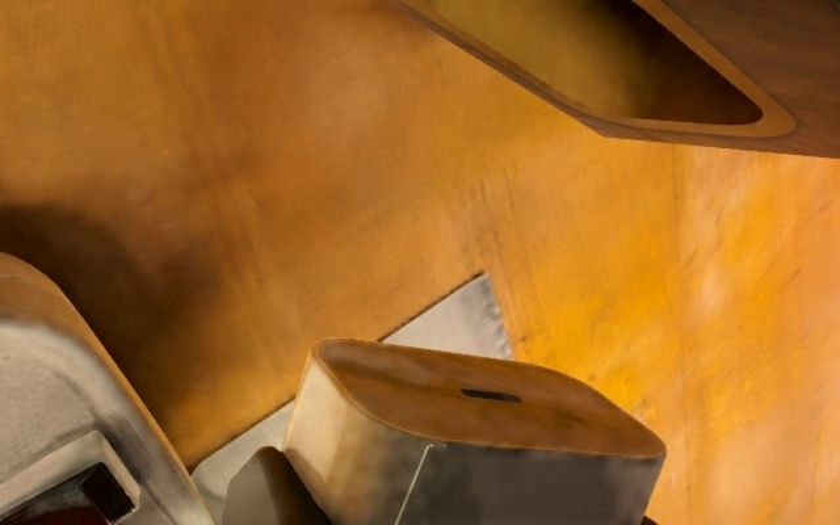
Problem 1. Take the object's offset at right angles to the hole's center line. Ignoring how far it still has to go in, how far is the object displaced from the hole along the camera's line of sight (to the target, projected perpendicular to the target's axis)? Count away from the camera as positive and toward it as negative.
-8.1 mm

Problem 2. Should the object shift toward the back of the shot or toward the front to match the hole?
Toward the back

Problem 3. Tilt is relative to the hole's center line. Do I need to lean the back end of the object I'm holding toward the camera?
Yes.

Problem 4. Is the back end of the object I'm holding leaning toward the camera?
No.
